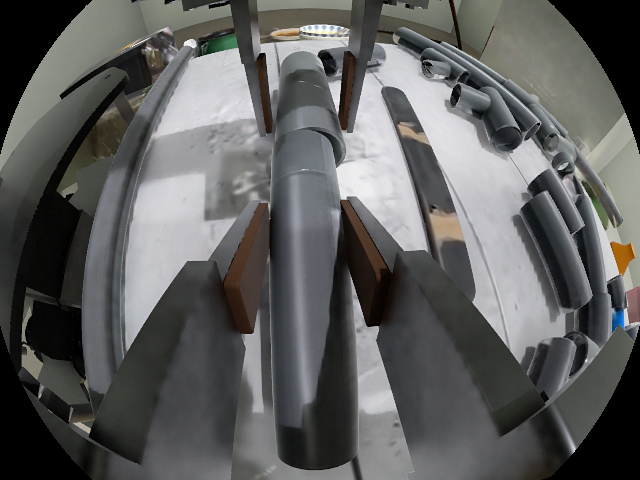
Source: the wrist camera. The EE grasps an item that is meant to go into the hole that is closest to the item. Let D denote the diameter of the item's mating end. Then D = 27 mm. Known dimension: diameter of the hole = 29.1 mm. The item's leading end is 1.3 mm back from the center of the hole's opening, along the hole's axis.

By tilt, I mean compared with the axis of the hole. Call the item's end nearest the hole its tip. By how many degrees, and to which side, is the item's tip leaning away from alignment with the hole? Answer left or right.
2 degrees, right

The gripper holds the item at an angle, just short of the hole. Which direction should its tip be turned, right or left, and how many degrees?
Left, 2 degrees

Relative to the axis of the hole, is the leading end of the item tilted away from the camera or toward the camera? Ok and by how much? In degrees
Toward, 1 degree

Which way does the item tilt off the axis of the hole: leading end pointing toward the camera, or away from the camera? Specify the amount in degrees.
Toward, 1 degree

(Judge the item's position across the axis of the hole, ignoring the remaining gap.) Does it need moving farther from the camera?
Yes.
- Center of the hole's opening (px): (310, 154)
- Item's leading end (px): (302, 152)
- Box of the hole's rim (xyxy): [279, 129, 342, 174]
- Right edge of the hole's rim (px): (342, 152)
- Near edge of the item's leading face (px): (299, 129)
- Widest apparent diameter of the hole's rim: 64 px
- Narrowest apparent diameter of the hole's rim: 44 px
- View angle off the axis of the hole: 45 degrees
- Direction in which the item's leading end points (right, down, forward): [-0.06, -0.92, 0.38]
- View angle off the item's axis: 46 degrees
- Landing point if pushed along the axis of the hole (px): (302, 150)
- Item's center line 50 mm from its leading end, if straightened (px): (310, 260)
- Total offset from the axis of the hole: 4.8 mm
